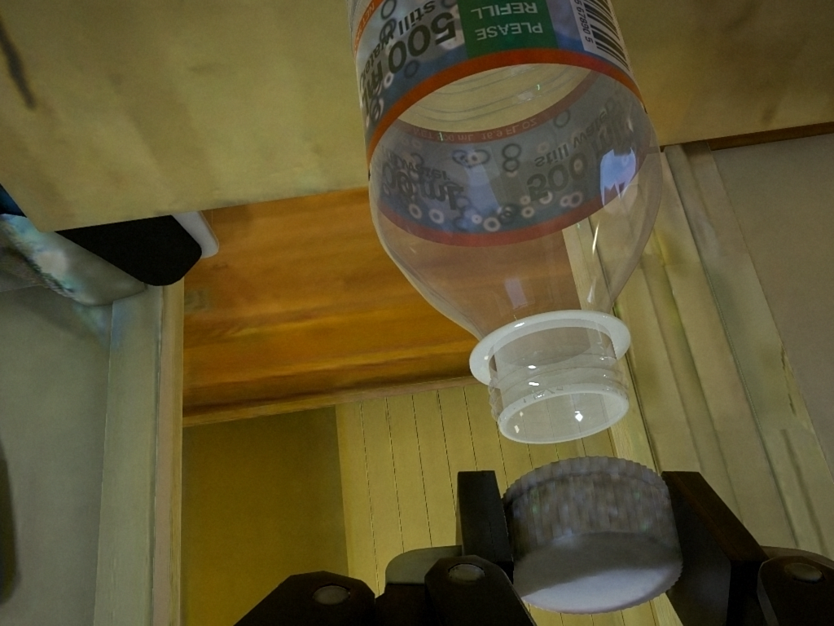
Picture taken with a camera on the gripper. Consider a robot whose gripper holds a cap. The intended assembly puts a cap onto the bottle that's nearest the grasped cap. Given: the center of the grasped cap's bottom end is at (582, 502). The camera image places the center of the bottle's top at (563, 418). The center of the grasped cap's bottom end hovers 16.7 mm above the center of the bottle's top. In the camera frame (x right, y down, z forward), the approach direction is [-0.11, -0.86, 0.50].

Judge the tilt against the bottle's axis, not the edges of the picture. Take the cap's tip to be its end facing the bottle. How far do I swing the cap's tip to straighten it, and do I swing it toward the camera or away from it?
15.1°, toward the camera
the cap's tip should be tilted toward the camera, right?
yes
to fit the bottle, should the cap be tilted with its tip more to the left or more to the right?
left
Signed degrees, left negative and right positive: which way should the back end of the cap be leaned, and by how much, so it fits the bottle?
+2.5°
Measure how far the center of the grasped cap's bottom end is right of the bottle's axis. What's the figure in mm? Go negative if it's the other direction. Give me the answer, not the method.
0
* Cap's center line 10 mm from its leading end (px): (591, 552)
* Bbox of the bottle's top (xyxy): [498, 390, 629, 444]
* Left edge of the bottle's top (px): (499, 431)
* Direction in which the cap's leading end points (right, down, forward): [-0.01, -0.72, 0.70]
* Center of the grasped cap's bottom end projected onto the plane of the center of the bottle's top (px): (564, 417)
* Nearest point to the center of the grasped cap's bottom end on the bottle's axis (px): (581, 503)
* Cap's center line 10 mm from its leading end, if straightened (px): (594, 557)
